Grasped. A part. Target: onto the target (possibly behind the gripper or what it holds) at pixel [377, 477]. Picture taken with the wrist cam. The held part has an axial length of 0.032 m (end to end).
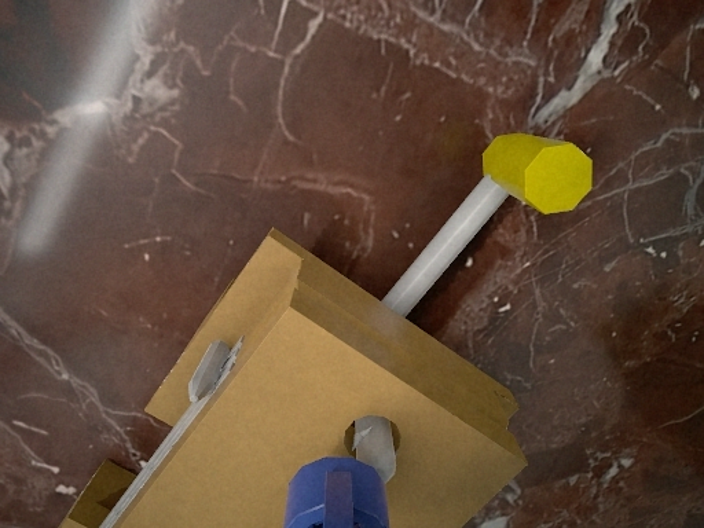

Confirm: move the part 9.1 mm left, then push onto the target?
Not yet. That move goes the wrong way. Swing the part's tail end 5 degrees to the near side, pivoting on its leading end. Shift the part 9.1 mm right. Then slide it straight on.
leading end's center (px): x=337, y=491
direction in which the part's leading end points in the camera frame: [-0.02, -0.41, 0.91]
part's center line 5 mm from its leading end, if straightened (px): x=336, y=509
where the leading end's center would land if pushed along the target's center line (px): x=337, y=478
